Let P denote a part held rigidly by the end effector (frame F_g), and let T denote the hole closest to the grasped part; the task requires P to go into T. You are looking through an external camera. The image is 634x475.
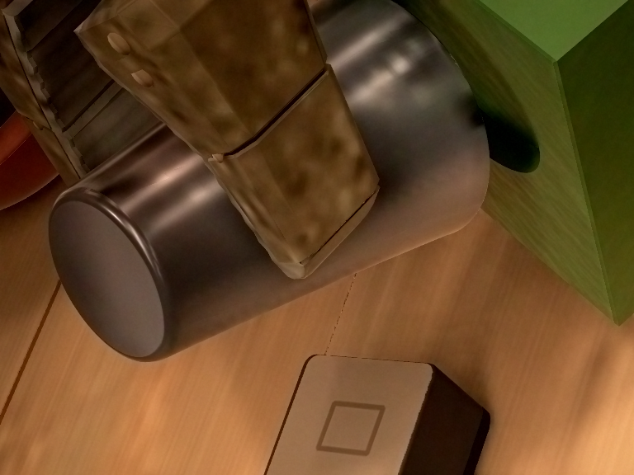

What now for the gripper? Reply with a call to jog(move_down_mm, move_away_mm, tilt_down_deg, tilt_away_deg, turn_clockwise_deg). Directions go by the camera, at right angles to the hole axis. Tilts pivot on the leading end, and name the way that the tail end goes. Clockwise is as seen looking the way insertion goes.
jog(0.0, -0.7, 8, 23, 0)
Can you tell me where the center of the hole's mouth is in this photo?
[445, 67]
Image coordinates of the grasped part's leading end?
[390, 113]
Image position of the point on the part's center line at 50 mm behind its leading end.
[259, 190]
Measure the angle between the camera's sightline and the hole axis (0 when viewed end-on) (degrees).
74 deg
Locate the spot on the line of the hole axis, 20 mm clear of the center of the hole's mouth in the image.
[392, 112]
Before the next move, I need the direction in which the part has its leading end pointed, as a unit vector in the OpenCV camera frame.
[0.71, -0.44, 0.55]
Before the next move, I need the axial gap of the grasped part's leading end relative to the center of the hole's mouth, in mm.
20 mm
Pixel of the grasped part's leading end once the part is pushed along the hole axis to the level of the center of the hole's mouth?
[445, 67]
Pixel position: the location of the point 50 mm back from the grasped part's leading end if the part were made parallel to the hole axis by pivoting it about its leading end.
[255, 228]
